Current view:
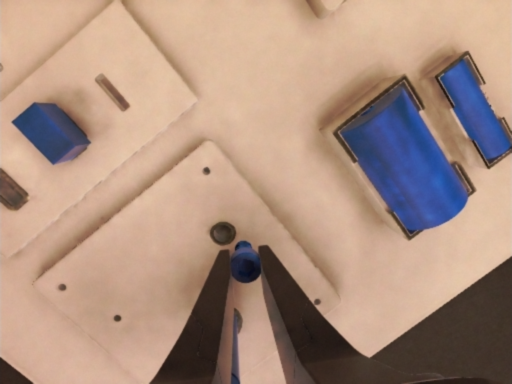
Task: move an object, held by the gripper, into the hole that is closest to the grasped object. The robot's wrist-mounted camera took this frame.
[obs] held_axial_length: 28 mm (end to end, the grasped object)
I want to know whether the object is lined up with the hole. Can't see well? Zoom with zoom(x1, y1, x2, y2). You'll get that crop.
zoom(200, 200, 300, 300)
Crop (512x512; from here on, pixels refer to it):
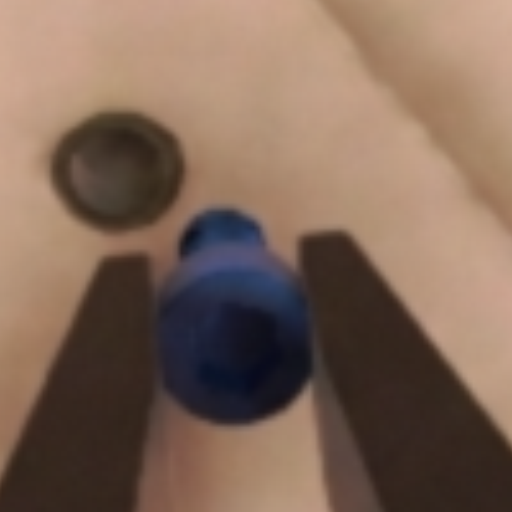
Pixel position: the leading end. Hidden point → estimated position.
(222, 248)
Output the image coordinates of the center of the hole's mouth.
(118, 172)
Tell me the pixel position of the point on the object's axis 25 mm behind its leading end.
(235, 334)
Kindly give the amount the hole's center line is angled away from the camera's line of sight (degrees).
21 degrees
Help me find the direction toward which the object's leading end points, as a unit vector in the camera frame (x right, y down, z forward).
[-0.08, -0.10, 0.99]
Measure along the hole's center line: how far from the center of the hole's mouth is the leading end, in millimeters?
3.4 mm
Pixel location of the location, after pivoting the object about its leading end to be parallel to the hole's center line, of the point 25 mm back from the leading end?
(238, 374)
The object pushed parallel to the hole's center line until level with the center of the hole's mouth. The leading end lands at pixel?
(220, 234)
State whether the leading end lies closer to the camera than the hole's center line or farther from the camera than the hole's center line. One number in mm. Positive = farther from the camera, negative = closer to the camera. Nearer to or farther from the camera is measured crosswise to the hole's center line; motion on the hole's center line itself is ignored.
+6.9
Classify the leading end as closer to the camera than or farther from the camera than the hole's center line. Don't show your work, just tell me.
farther
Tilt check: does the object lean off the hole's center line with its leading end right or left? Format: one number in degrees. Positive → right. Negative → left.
0
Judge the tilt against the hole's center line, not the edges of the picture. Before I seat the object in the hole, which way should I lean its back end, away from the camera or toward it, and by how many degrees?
Away from the camera, by 8 degrees.
